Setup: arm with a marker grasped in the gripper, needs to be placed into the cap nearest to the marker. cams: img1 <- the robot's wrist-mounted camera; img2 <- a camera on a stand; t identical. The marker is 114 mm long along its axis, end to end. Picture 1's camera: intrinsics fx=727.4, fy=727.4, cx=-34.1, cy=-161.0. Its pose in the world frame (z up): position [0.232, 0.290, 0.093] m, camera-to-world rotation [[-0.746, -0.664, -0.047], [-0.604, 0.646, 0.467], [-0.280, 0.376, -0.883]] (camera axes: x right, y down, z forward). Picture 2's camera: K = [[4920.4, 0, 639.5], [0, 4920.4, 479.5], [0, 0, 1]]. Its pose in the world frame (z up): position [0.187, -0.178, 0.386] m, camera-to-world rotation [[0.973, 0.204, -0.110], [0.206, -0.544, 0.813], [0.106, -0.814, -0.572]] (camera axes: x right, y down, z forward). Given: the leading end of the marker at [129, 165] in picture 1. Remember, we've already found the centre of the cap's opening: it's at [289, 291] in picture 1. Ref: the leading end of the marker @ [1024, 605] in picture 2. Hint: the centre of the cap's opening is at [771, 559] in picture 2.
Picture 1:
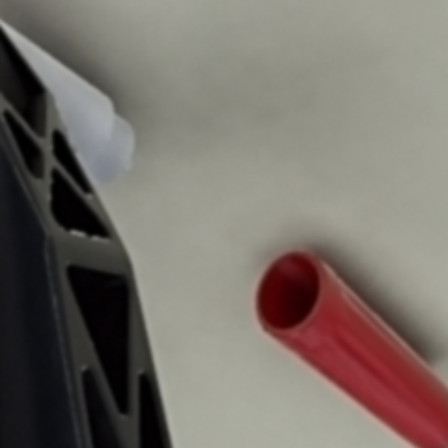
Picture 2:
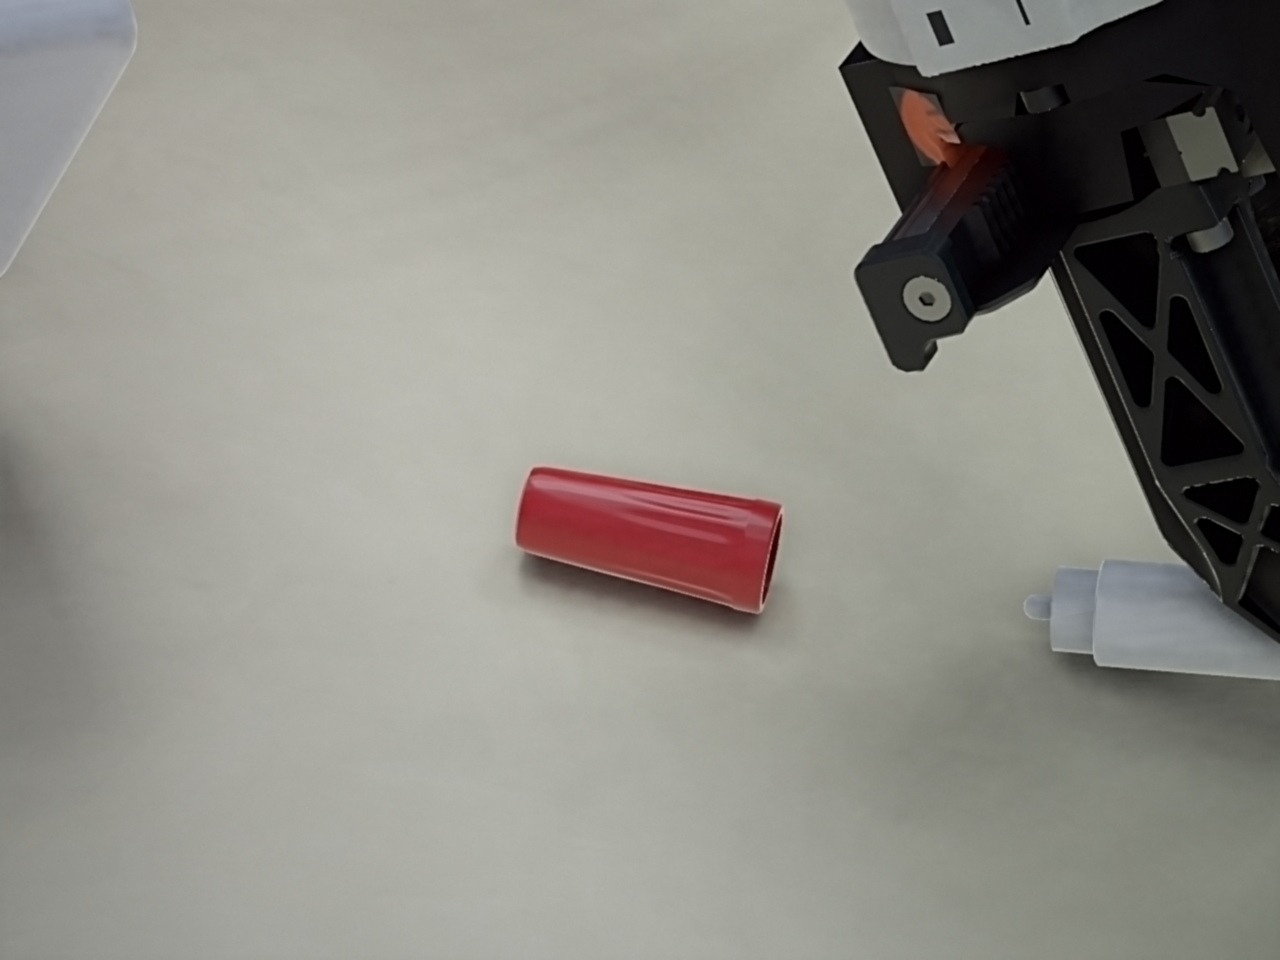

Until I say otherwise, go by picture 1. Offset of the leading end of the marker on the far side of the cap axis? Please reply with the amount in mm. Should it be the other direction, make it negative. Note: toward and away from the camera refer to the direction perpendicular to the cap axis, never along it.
3
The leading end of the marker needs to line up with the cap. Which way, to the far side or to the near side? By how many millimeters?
3 mm to the near side
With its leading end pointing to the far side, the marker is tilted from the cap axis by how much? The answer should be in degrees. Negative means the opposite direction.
8.2
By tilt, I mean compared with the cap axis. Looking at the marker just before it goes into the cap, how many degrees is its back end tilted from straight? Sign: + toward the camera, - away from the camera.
+8.2°
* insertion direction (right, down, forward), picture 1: [0.75, 0.66, 0.05]
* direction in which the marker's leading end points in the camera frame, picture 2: [-0.97, -0.07, 0.22]
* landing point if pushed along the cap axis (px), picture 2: [775, 553]
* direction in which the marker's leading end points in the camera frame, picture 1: [0.77, 0.60, 0.20]
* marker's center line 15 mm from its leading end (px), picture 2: [1133, 614]
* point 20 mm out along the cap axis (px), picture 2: [915, 589]
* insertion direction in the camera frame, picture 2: [-0.97, -0.20, 0.11]
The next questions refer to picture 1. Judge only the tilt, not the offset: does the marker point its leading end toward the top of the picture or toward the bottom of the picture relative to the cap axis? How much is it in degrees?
5.4° up
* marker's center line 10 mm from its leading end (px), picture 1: [87, 135]
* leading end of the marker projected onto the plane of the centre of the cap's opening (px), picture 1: [273, 292]
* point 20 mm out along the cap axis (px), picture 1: [204, 218]
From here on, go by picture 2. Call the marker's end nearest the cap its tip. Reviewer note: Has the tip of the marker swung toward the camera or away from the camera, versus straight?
The tip has swung 6.3° away from the camera.
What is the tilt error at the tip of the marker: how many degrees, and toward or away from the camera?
6.3° away from the camera
